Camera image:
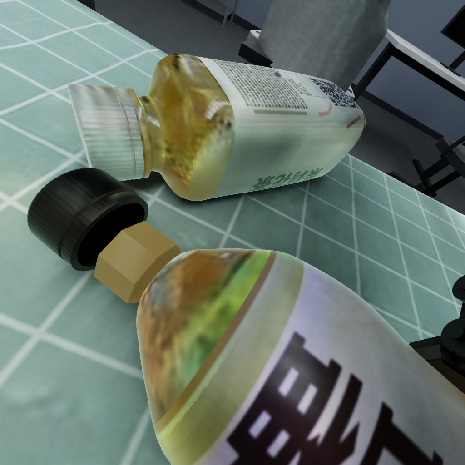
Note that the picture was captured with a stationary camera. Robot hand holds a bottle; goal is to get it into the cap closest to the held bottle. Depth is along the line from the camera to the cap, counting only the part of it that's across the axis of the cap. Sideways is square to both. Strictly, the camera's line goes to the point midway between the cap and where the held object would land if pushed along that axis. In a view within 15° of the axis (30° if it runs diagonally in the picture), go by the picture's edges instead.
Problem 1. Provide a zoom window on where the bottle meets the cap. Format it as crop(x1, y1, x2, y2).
crop(20, 140, 310, 430)
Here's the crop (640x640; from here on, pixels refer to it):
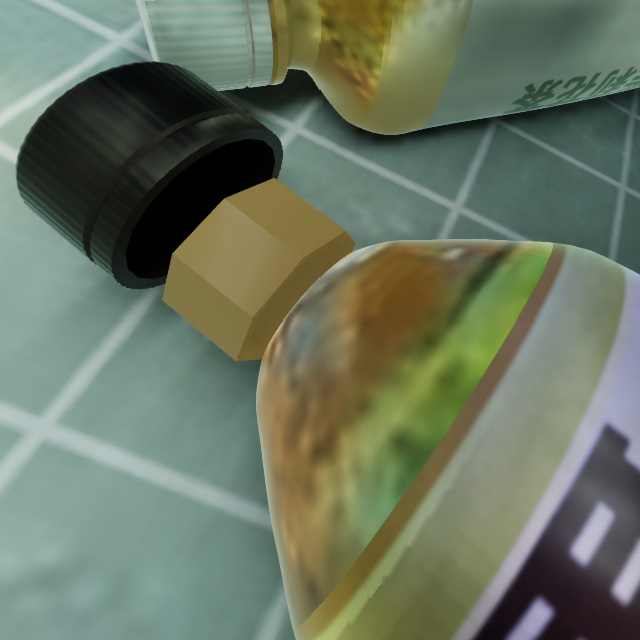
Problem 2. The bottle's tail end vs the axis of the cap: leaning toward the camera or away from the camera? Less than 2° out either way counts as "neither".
toward
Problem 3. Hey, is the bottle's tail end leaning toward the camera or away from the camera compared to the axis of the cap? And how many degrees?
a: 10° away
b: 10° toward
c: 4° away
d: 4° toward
d
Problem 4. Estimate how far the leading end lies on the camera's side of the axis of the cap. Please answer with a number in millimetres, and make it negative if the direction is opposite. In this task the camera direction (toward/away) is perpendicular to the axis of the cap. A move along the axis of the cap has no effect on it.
-4.3
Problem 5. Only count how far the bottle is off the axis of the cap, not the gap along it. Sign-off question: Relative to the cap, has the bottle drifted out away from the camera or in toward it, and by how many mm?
Out away from the camera, 4.3 mm
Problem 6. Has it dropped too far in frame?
Yes
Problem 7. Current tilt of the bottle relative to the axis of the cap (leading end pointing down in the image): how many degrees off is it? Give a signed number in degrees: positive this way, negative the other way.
0
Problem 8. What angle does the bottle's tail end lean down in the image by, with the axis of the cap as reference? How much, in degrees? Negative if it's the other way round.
0
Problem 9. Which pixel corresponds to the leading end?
[233, 243]
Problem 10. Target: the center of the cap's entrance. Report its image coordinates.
[210, 209]
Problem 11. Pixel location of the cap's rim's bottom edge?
[139, 278]
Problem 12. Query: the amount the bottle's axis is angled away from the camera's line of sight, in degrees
65
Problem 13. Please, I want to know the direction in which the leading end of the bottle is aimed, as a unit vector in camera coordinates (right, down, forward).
[-0.81, -0.58, 0.11]
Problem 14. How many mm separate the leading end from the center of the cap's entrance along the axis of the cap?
4.8 mm
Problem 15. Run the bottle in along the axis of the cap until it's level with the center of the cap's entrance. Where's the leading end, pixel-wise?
[211, 225]
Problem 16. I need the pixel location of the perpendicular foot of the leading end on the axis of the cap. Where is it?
[233, 228]
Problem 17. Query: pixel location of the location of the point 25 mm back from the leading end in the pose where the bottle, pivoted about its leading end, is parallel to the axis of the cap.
[354, 338]
